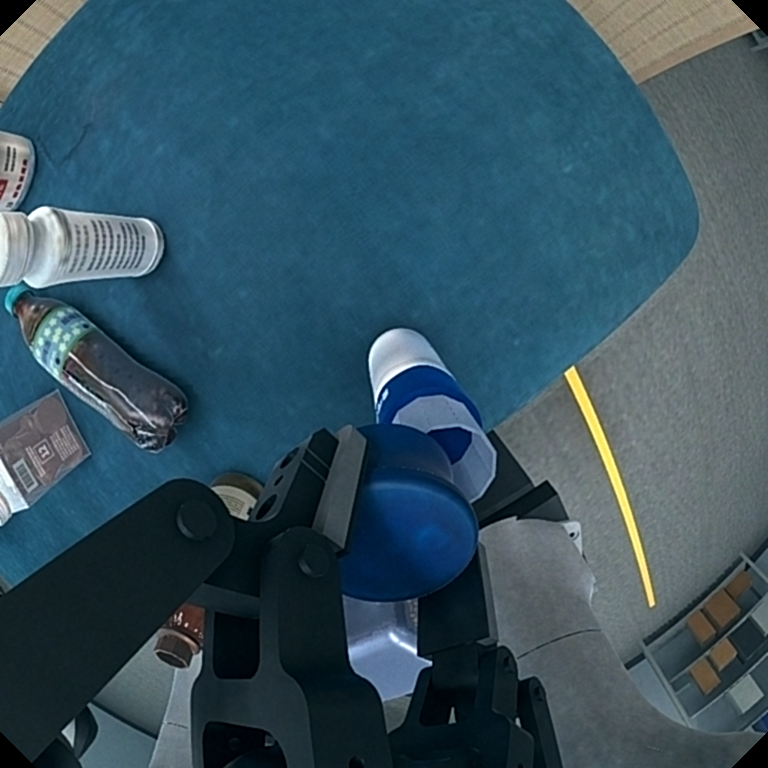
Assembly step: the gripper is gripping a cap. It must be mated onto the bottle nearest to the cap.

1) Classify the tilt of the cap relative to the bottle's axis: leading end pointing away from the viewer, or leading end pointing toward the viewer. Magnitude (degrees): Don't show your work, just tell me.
Toward, 1°

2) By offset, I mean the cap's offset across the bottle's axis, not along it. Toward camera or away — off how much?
7.0 mm toward the camera.

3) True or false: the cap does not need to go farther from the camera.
False
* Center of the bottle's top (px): (445, 471)
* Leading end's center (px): (384, 484)
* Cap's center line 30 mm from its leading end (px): (390, 547)
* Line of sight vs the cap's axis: 35°
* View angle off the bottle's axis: 35°
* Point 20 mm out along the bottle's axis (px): (458, 504)
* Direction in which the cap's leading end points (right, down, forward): [-0.05, -0.33, 0.94]
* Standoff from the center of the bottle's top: 8.6 mm
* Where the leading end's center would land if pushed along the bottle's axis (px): (382, 471)
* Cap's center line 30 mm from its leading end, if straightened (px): (390, 546)
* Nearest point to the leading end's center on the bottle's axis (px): (451, 484)
